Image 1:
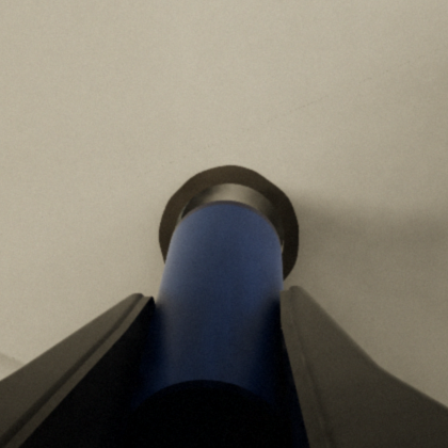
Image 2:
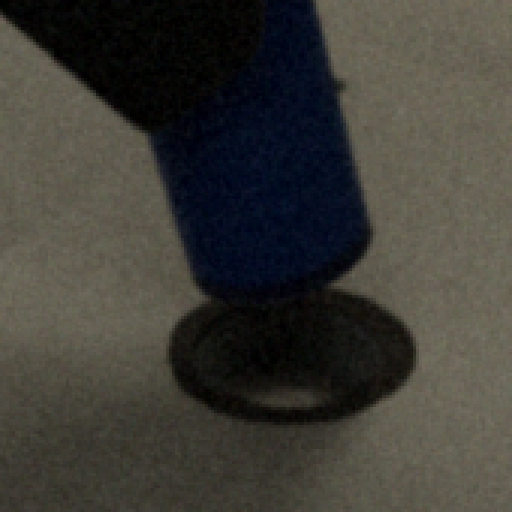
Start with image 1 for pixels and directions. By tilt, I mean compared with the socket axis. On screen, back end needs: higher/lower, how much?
Higher, 14°
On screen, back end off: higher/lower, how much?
Lower, 14°
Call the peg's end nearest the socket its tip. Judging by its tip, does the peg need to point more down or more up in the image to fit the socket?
down
